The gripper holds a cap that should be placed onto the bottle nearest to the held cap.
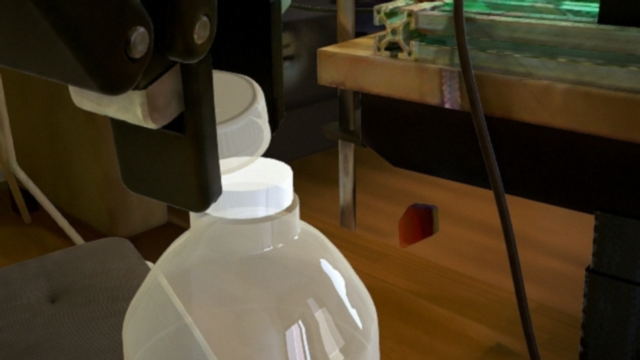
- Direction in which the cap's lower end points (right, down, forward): [0.05, 0.79, 0.61]
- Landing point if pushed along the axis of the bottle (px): (211, 167)
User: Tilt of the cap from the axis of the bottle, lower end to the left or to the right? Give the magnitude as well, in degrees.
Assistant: Right, 5°
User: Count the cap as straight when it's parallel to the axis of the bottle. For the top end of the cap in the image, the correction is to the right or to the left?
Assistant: right
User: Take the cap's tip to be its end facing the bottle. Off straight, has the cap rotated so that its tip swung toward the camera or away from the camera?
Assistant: Away from the camera
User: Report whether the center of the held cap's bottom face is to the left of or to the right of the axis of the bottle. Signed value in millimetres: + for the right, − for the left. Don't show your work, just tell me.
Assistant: -7.3
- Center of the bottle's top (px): (243, 172)
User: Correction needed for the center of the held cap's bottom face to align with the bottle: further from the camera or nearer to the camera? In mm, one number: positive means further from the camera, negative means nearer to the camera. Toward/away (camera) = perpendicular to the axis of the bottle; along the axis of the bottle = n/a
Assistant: -4.5
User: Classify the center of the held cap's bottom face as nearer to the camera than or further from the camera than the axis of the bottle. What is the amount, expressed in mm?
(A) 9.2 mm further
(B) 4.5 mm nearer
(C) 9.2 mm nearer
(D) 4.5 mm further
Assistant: D
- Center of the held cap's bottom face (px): (209, 141)
